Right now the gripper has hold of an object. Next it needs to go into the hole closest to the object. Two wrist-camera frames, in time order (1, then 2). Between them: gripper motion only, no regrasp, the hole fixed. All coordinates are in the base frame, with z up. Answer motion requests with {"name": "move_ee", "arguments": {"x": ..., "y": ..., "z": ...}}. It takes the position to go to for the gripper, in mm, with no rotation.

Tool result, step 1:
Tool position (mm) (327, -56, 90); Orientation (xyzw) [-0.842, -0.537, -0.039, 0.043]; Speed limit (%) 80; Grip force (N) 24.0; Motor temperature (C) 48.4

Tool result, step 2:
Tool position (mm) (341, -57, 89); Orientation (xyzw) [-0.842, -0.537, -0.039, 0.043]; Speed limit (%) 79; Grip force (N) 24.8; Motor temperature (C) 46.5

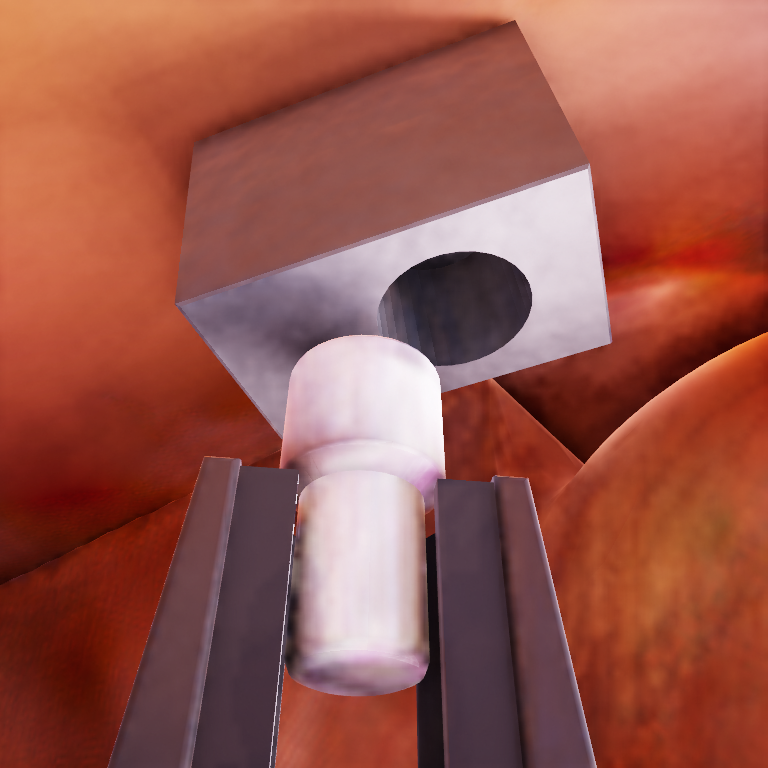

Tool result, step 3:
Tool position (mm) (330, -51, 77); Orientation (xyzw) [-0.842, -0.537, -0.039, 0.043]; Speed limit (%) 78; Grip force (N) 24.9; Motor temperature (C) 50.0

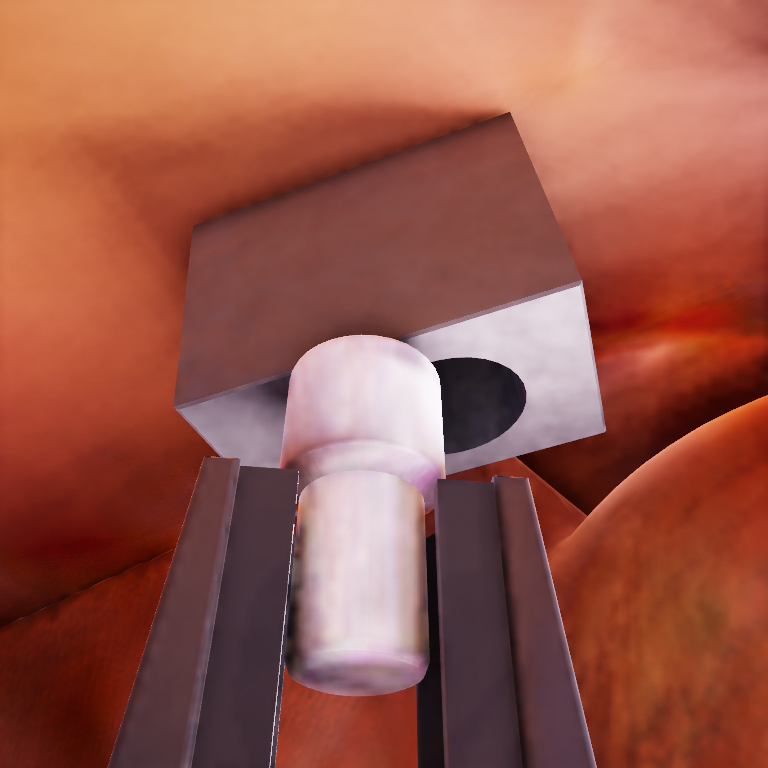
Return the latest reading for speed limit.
78%
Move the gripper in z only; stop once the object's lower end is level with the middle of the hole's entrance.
{"name": "move_ee", "arguments": {"x": 330, "y": -51, "z": 75}}
